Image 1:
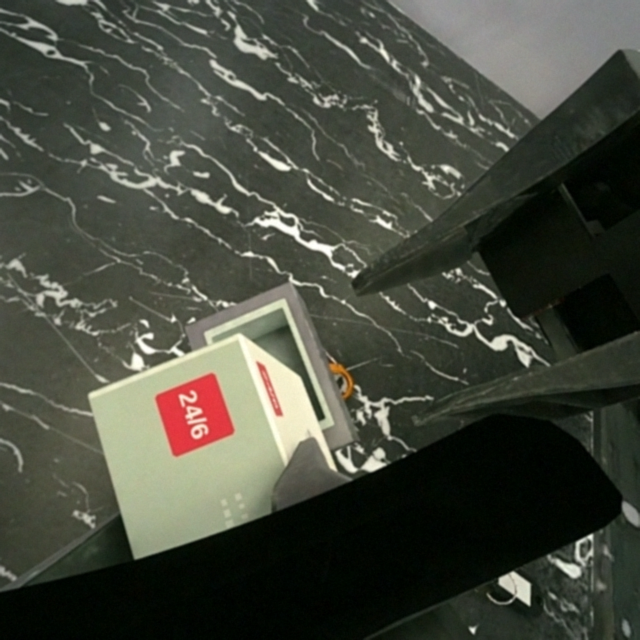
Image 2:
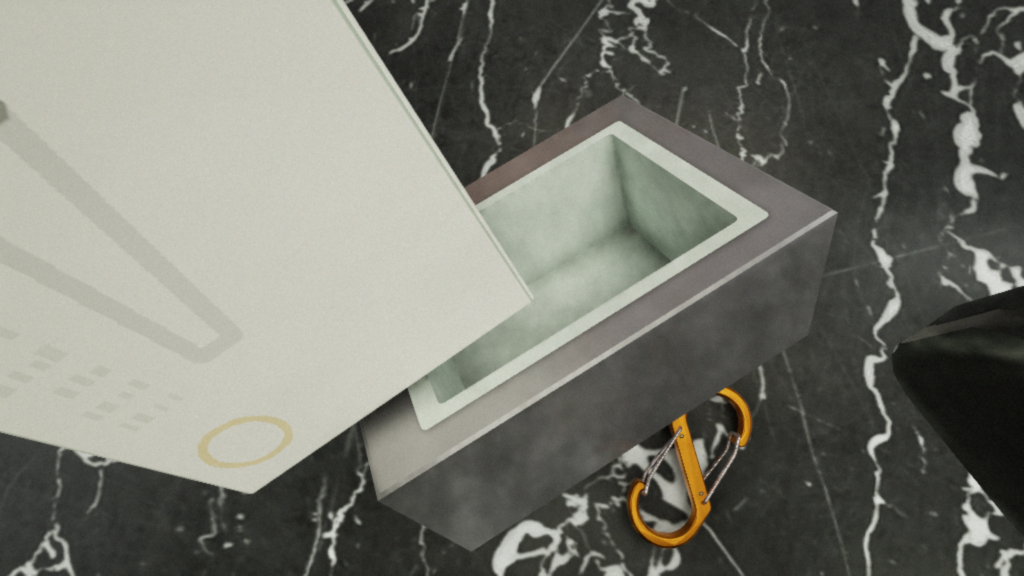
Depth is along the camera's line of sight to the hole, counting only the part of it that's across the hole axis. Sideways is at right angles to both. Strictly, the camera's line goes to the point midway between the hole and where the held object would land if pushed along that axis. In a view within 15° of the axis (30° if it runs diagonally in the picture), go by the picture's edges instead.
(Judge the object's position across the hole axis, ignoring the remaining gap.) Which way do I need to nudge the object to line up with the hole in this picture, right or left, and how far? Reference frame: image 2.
Right, 33 mm
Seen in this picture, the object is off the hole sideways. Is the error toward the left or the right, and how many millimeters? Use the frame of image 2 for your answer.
Toward the left, 33 mm
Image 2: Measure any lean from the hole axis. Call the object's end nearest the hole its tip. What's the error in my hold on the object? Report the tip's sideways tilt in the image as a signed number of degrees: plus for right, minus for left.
5.2°
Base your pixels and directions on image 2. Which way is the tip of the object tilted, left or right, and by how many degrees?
Right, 5.2 degrees
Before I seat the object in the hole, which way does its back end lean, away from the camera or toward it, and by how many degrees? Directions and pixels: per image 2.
Toward the camera, by 3.1 degrees.
